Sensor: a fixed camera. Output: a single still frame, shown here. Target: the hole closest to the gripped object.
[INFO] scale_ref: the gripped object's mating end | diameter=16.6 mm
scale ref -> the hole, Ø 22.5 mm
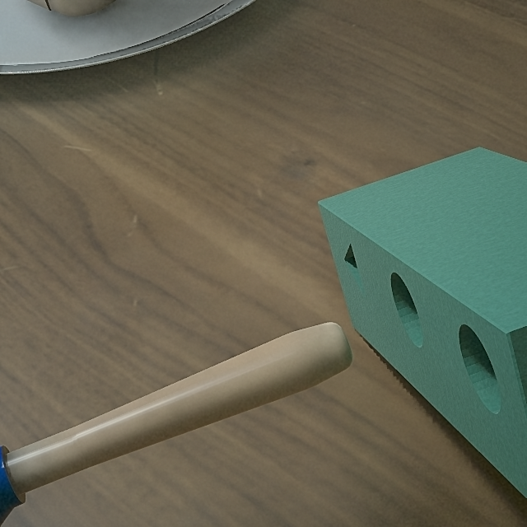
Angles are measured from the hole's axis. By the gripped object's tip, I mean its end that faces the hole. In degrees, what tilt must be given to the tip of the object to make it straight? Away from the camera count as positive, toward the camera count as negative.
+5°

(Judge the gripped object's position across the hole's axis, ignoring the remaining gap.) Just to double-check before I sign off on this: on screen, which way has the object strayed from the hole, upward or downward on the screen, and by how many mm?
Downward, 2.9 mm

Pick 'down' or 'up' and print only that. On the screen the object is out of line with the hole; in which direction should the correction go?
up

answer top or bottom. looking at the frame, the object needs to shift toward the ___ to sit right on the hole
top

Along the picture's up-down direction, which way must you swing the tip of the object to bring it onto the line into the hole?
Downward

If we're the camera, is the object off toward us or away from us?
away from us
